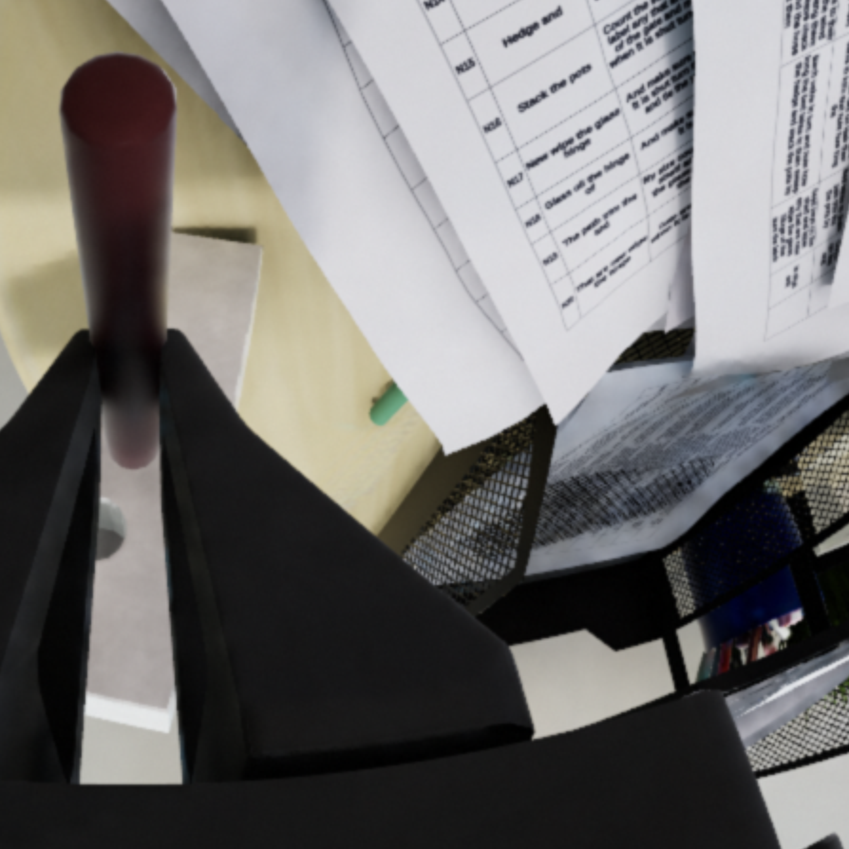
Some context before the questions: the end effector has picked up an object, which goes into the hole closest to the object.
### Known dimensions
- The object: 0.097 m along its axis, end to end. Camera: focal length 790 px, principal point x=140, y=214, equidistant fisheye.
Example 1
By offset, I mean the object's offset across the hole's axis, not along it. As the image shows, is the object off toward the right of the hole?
Yes
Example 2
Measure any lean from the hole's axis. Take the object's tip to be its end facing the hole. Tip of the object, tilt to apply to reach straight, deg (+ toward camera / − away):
9°
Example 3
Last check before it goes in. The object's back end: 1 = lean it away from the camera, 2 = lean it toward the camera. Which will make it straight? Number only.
1
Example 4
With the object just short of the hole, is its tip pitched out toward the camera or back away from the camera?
Back away from the camera
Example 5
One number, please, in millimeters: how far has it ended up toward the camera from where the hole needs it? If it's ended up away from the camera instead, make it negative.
-10.0 mm
